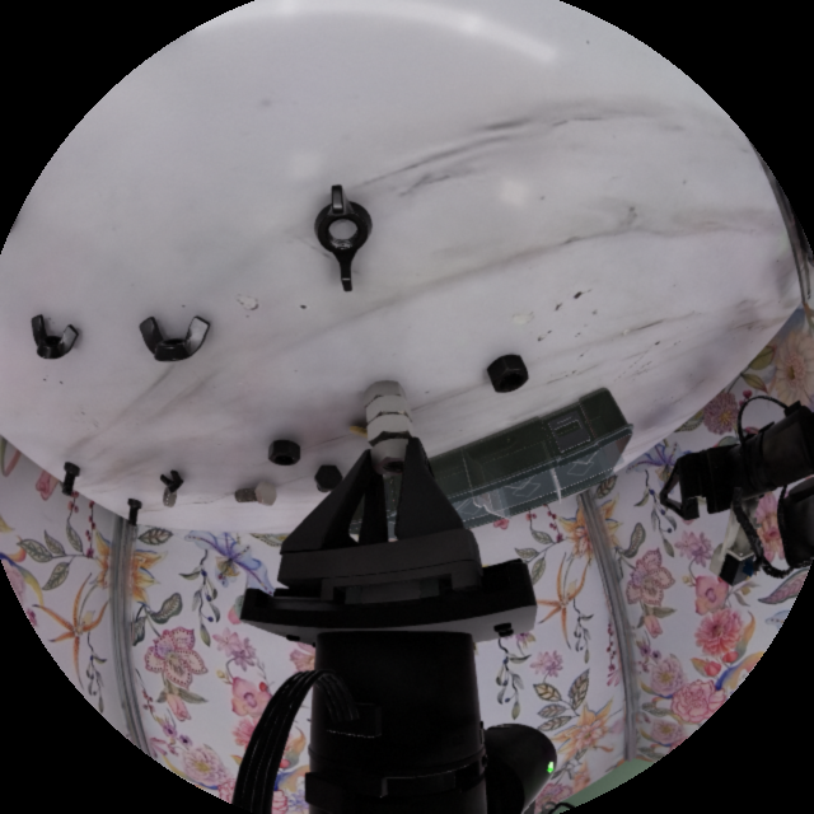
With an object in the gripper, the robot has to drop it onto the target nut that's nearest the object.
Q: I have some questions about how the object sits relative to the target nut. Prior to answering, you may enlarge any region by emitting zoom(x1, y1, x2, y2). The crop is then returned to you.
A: zoom(330, 420, 460, 550)
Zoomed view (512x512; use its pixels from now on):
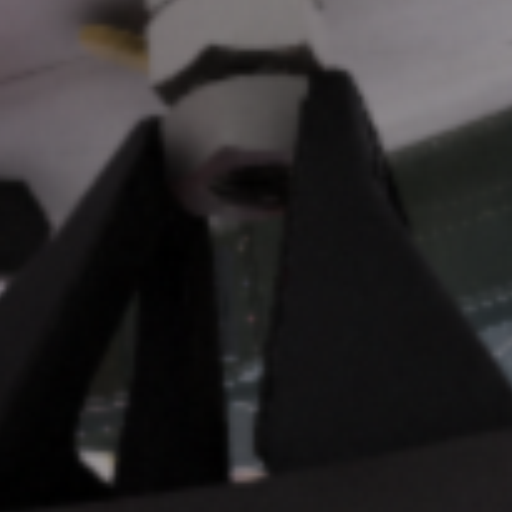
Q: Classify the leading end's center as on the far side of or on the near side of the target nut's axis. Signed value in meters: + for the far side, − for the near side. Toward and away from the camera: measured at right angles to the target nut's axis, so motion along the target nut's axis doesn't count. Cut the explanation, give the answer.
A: 0.0029
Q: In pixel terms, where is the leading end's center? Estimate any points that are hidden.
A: (249, 111)
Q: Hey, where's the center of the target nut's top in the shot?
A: (247, 92)
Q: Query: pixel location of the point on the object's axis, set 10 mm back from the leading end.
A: (258, 175)
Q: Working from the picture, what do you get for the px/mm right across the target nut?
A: 7.1
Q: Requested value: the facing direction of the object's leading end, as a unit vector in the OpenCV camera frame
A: [-0.14, -0.82, 0.56]
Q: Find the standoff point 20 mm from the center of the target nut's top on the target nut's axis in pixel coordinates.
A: (266, 225)
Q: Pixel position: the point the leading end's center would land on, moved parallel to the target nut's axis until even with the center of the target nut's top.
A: (247, 101)
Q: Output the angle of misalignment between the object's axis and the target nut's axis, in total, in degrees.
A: 1
